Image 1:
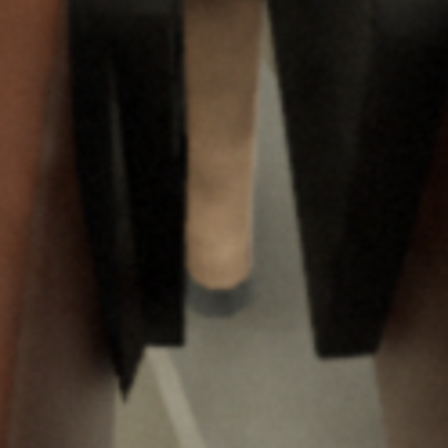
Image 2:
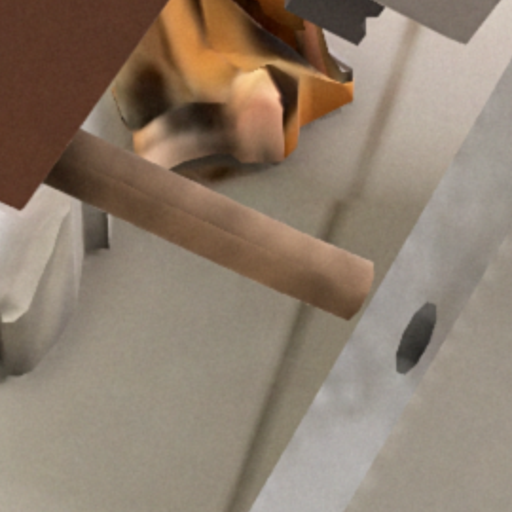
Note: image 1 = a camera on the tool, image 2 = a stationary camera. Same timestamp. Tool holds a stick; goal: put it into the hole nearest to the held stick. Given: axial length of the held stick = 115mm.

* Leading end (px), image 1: (219, 262)
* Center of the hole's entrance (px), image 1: (219, 286)
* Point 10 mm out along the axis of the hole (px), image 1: (218, 239)
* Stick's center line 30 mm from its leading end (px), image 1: (219, 66)
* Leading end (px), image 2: (359, 291)
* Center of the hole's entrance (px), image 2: (416, 337)
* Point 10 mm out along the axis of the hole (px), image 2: (340, 303)
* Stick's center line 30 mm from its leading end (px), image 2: (123, 187)
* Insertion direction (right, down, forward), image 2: [0.87, 0.38, 0.30]
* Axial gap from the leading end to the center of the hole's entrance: 9 mm
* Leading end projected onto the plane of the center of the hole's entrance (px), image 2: (427, 322)
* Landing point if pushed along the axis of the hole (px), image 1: (220, 303)

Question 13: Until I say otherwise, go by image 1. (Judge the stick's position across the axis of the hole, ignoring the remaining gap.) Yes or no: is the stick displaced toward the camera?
Yes

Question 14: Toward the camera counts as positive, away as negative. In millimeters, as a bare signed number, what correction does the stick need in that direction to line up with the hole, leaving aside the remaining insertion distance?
-3

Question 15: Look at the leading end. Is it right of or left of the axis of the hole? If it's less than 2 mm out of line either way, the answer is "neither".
neither

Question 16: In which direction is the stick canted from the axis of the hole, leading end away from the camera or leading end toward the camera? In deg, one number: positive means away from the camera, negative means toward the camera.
-1.3

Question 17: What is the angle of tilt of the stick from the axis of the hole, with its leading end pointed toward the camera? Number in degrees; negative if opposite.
1.3
